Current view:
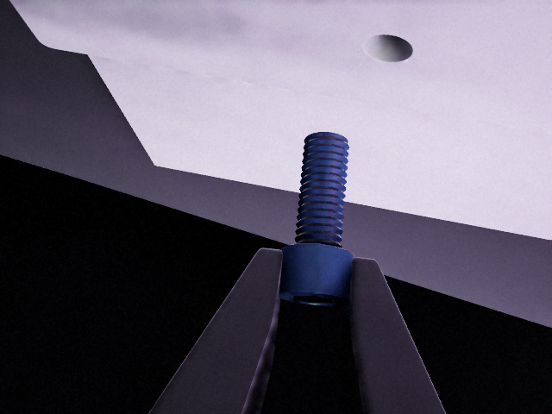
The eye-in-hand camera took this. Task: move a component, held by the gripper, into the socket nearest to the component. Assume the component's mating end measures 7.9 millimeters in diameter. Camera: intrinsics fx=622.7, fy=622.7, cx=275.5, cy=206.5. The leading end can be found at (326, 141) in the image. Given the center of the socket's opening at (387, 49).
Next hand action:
Tilt the component's tail end 6° left, pivoting on its leading end. Shift the component 7.6 mm right. Then push it straight in.

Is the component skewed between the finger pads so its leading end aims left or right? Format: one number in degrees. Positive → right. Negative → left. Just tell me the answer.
-1
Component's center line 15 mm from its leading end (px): (319, 223)
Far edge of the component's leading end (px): (325, 149)
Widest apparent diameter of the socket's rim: 49 px
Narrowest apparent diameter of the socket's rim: 26 px
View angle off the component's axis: 67°
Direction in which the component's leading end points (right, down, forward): [0.10, -0.95, 0.29]
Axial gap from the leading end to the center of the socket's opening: 19.8 mm
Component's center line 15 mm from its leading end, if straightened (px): (310, 222)
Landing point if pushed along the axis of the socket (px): (346, 42)
